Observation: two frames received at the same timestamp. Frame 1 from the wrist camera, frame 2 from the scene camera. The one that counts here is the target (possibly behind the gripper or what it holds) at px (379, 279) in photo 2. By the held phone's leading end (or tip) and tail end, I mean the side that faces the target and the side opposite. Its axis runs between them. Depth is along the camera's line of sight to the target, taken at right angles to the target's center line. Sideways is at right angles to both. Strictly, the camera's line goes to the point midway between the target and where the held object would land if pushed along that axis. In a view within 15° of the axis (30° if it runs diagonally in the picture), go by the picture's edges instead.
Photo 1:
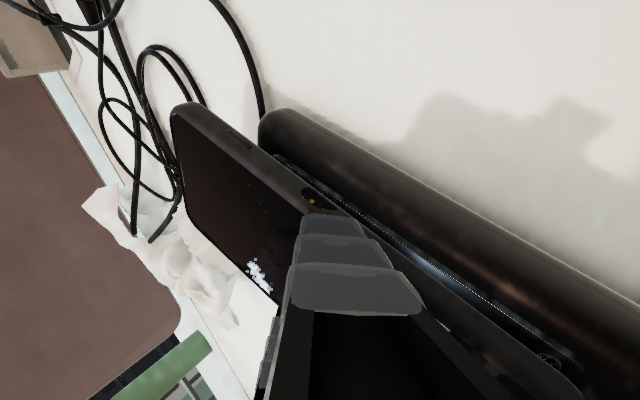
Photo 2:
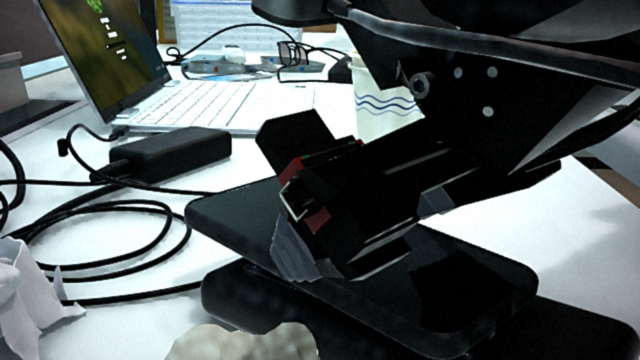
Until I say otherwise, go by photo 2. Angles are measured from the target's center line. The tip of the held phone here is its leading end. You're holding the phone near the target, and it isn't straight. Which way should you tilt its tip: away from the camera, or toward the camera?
toward
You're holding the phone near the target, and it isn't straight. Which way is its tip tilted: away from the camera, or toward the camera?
away
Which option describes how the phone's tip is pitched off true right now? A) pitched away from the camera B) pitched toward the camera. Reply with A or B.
A
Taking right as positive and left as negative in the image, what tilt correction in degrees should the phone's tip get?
2°
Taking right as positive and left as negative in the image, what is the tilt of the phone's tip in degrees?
-2°
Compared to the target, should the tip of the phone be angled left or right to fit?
Right.
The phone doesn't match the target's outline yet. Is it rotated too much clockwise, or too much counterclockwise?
It's rotated too much clockwise.
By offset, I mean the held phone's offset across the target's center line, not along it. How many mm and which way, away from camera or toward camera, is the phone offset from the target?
10 mm away from the camera.
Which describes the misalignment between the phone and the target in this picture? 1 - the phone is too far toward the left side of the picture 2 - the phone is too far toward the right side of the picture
1
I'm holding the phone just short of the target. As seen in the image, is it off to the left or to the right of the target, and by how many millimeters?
To the left, 17 mm
